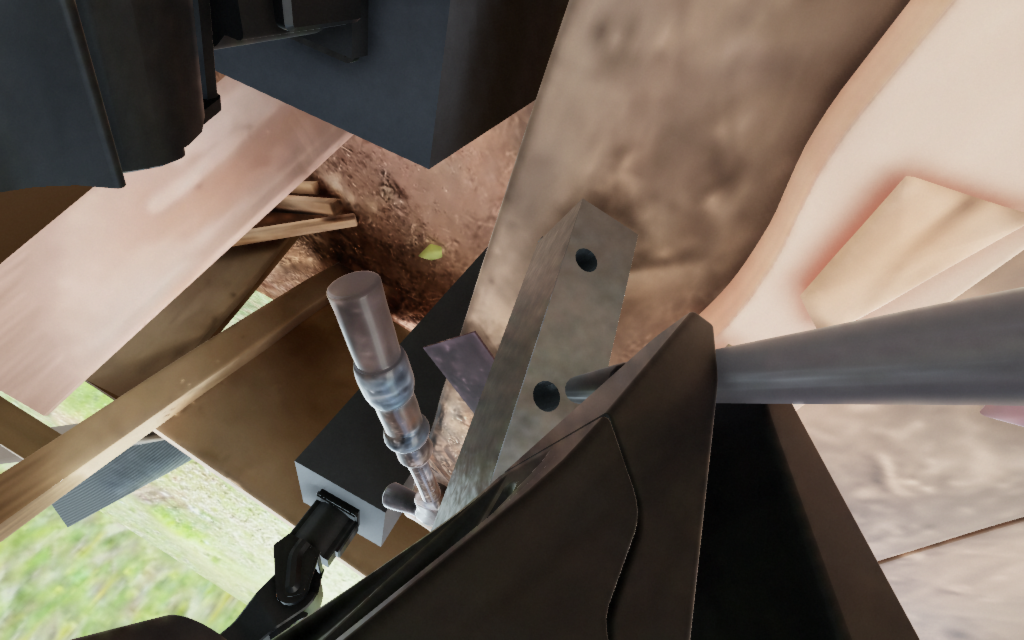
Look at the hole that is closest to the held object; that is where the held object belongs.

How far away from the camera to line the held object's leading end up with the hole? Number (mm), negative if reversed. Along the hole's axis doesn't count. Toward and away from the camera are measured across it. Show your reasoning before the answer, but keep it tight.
Leading end at [576, 389], hole at [546, 396]
Gap along the axis ≈ 13.1 mm
Pushed straight in, it lands at [555, 396]
Its miss has a component of 8.1 px farther from the camera
Scale that way ≈ 2.53 px/mm
Offset = 8.1 / 2.53 = 3.2 mm
=> -3.2
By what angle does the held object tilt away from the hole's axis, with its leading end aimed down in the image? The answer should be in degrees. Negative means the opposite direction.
-3
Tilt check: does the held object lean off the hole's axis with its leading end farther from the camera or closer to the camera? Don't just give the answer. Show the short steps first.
Leading end at [576, 389]
50 mm back along its center line: [644, 383]
If it were straight, that would be at [706, 347]
The difference has a component of 59.3 px closer to the camera
At about 3.4 px/mm, that's 59.3 / 3.4 = 17.4 mm
Its back end leans asin(17.4 / 50) = 20° that way, so its leading end points farther from the camera
=> farther
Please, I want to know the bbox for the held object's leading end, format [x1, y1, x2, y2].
[564, 376, 589, 403]
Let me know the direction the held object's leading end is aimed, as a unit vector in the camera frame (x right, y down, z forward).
[-0.12, 0.18, 0.98]
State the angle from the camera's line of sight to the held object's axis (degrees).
15°
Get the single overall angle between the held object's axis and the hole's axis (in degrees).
21°
